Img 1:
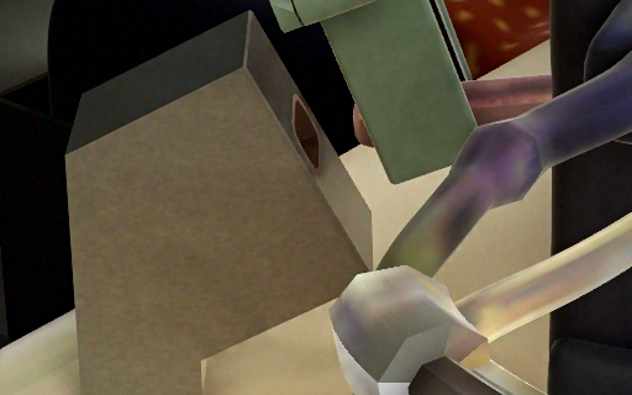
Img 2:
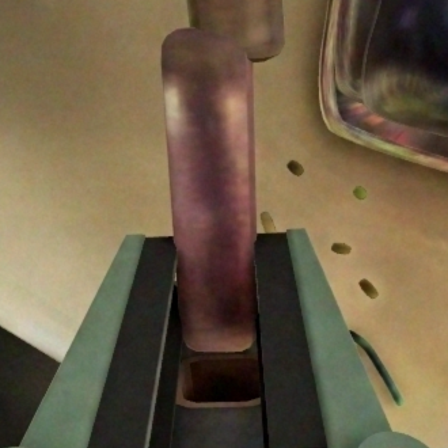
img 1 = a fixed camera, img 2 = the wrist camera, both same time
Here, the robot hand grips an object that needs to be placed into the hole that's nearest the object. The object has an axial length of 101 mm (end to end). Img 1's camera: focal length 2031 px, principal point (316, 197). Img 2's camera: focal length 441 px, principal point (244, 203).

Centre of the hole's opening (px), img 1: (306, 134)
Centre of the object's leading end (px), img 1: (353, 120)
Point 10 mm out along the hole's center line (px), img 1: (344, 115)
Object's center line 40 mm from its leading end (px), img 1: (524, 104)
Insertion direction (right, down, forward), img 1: [-0.88, 0.42, 0.23]
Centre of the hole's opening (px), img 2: (224, 379)
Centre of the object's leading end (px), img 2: (223, 346)
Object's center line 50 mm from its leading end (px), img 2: (211, 139)
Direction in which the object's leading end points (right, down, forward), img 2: [0.04, 0.96, 0.27]
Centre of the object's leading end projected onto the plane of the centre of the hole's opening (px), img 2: (224, 372)
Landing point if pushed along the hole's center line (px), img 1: (311, 141)
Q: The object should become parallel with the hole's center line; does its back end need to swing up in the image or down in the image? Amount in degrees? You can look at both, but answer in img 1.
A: Up, 20°
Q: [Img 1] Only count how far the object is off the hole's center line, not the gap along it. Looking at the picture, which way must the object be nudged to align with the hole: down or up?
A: Up
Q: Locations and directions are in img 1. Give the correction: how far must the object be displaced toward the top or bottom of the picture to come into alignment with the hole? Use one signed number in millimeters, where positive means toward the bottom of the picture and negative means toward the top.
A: -1.9 mm
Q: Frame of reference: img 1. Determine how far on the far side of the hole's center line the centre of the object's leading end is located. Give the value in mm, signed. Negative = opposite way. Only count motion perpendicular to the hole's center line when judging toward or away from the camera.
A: +0.8
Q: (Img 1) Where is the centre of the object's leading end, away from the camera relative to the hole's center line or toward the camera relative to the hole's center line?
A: Away
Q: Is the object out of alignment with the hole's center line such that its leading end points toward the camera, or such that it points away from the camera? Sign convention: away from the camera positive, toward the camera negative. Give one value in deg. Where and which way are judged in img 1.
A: -11
